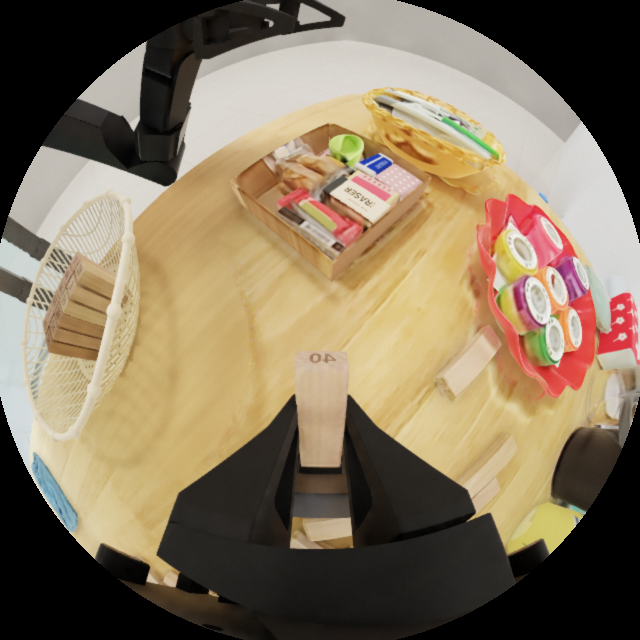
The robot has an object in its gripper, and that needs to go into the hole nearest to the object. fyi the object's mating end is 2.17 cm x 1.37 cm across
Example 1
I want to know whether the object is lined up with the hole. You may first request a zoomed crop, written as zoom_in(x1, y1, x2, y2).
zoom_in(220, 320, 420, 520)
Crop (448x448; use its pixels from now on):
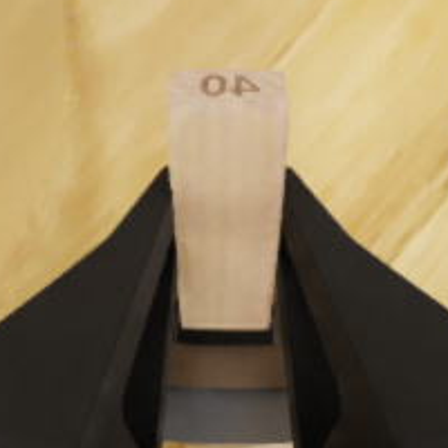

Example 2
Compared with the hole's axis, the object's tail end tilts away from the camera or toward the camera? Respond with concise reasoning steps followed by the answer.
If it were straight, the object would be seen about 45° from end-on
It's seen about 37° from end-on
Its tail end leans 45 - 37 = 8° toward the camera, so its leading end points away from the camera
Answer: toward

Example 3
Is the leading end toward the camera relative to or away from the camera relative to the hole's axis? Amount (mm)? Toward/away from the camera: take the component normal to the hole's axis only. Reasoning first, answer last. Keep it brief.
Leading end at (225, 310), hole at (225, 320)
Gap along the axis ≈ 3.8 mm
Pushed straight in, it lands at (225, 320)
Its miss has a component of 0.2 px away from the camera
Scale that way ≈ 2.63 px/mm
Offset = 0.2 / 2.63 = 0.1 mm
Answer: away, 0.1 mm

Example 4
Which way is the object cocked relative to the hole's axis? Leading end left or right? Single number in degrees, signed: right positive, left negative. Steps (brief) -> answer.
Leading end at (225, 310)
50 mm back along its center line: (227, 157)
If it were straight, that would be at (226, 140)
The difference has a component of 1.0 px right
At about 4.94 px/mm, that's 1.0 / 4.94 = 0.2 mm
Its tail end leans asin(0.2 / 50) = 0° that way
Answer: 0
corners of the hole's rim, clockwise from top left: (177, 295), (274, 297), (278, 345), (170, 343)
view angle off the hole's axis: 44°
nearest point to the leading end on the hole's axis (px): (225, 310)
